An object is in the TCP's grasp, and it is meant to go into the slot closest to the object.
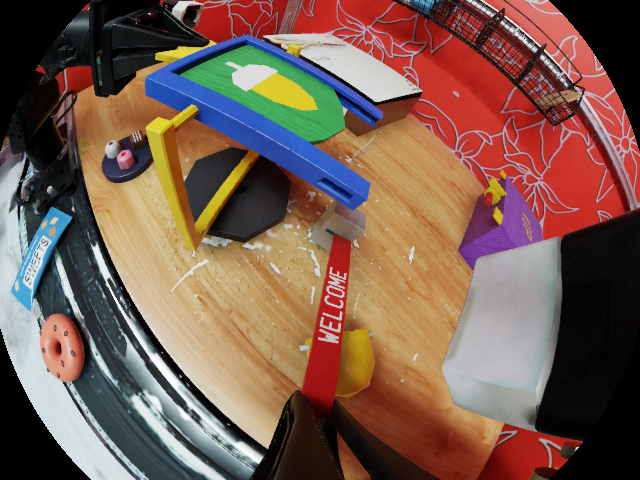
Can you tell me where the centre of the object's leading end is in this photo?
(342, 237)
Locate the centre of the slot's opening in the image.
(334, 234)
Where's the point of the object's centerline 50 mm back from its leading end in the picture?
(337, 275)
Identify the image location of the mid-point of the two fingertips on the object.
(311, 402)
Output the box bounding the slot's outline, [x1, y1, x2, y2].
[324, 228, 343, 240]
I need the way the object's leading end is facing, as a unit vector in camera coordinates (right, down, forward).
[0.15, -0.58, 0.80]
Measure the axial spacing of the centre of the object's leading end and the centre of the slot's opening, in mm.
4 mm
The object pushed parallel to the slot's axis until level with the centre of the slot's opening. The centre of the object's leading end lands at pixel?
(342, 235)
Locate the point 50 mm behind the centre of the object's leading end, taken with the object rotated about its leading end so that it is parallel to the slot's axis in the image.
(334, 280)
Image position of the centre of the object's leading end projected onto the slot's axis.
(333, 237)
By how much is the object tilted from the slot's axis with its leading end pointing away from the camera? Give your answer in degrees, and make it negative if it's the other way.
7
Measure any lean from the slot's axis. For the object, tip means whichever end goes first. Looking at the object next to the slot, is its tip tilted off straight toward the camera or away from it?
Its tip is tilted off away from the camera.
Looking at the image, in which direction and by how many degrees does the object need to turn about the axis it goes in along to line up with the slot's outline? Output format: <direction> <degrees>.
clockwise 11
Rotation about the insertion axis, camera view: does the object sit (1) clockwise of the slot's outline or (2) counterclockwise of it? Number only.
2
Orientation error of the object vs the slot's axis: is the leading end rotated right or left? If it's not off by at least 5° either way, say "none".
none
